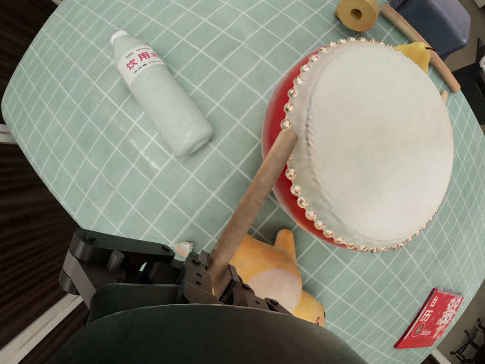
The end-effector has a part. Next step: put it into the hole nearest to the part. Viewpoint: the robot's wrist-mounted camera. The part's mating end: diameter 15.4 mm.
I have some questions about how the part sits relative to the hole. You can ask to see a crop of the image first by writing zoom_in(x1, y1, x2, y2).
zoom_in(170, 0, 430, 260)
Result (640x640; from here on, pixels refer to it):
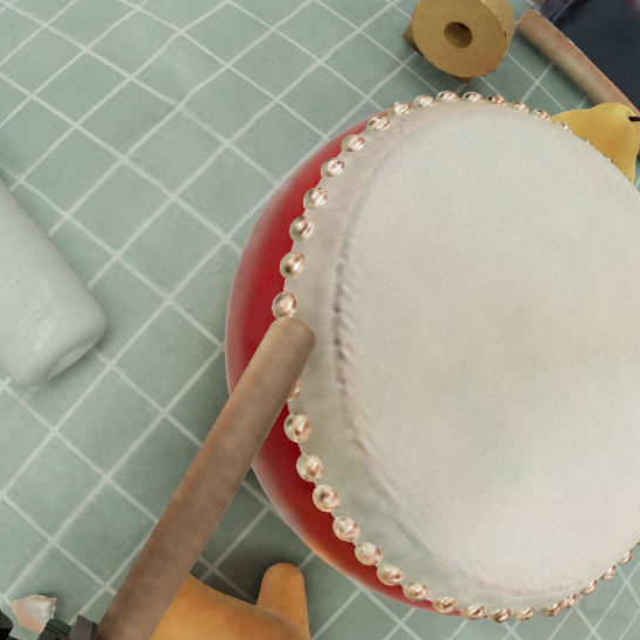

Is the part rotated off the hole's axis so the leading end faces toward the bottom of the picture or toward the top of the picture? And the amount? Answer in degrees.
up, 9°

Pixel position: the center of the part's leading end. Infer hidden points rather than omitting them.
[299, 325]

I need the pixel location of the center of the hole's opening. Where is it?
[458, 35]

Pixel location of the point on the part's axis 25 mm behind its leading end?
[261, 393]

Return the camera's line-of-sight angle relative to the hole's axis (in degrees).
24°

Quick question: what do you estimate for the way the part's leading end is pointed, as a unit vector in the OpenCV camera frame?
[0.50, -0.86, 0.07]

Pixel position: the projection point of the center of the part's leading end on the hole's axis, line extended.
[276, 310]

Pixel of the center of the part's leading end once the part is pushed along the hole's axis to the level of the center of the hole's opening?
[470, 42]
